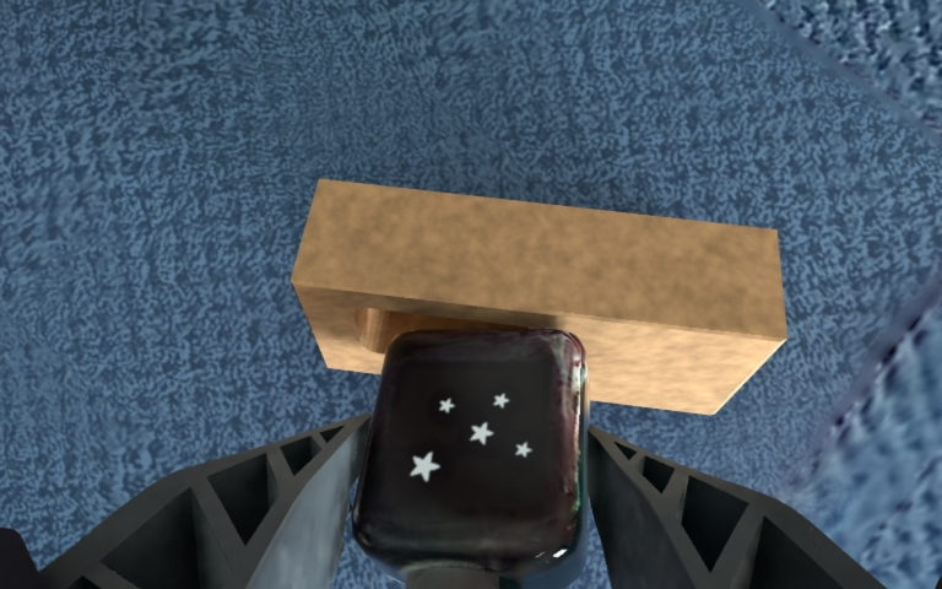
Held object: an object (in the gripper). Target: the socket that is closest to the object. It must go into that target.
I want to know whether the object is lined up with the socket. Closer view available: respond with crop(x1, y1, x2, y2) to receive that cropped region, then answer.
crop(180, 59, 710, 589)
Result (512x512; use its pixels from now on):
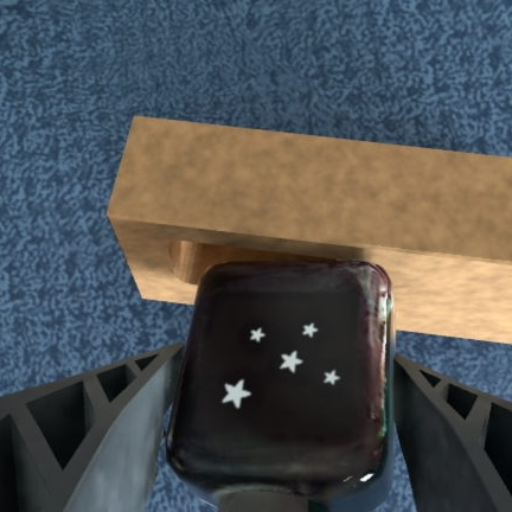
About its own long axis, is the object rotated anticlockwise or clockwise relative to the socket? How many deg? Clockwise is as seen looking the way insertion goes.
Anticlockwise, 13°
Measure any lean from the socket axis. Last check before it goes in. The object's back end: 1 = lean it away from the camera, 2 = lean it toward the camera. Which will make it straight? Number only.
1
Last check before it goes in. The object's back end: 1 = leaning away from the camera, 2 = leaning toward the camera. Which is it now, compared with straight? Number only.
2
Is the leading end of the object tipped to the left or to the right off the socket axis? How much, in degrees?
0°
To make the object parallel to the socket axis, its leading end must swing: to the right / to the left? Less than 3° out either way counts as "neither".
neither
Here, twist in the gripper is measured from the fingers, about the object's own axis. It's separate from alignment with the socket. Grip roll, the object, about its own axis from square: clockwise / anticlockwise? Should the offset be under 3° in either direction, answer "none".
Anticlockwise
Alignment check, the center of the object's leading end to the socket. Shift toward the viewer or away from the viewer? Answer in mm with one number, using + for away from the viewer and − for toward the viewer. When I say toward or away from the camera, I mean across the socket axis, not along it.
5.1
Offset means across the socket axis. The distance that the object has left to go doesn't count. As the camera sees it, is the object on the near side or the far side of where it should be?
the near side
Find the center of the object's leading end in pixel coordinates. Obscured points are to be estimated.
(300, 287)
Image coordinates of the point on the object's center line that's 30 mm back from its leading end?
(281, 450)
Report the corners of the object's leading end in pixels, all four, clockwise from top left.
(200, 260), (387, 257), (394, 312), (226, 311)
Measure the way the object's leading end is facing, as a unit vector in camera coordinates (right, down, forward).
[0.11, -0.81, 0.58]
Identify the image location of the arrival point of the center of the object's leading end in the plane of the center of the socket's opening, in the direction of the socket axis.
(302, 267)
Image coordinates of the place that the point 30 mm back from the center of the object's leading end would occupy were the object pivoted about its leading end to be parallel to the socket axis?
(279, 456)
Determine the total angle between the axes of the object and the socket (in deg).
7°
